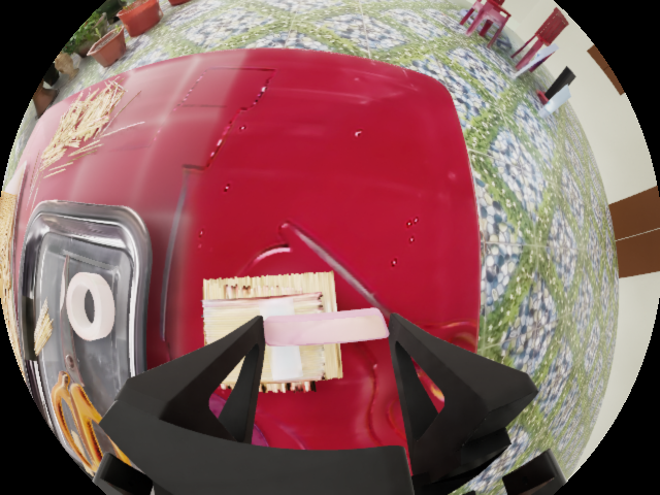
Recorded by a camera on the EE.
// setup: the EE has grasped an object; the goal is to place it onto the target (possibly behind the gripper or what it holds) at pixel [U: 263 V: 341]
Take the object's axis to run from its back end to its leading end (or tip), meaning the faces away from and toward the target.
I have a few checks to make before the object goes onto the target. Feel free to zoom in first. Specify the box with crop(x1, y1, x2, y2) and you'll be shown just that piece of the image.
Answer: crop(150, 155, 490, 495)
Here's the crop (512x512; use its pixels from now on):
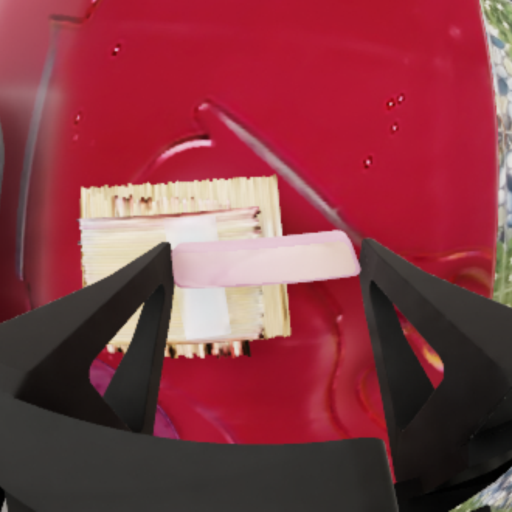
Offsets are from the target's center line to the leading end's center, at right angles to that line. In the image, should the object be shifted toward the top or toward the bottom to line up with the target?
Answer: Toward the bottom
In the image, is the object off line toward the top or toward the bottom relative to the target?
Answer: Toward the top
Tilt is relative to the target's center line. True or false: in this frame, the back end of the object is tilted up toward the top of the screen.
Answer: False
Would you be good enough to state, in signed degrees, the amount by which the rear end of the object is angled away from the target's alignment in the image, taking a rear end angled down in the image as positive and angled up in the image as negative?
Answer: +10°
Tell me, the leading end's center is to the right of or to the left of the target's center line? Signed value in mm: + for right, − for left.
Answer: 34.3
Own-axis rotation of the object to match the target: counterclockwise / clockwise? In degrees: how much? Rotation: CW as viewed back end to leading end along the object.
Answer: clockwise, 1°
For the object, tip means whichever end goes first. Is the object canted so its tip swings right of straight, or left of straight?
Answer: Right
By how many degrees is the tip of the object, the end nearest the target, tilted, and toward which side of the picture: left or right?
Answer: 9° to the right
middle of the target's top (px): [171, 281]
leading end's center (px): [265, 257]
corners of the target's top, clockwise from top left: [75, 213], [260, 205], [271, 338], [92, 344]
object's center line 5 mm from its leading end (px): [264, 261]
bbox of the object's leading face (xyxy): [176, 230, 355, 280]
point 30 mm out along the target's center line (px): [157, 304]
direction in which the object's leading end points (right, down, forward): [0.01, 0.01, 1.00]
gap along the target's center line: 7.9 mm
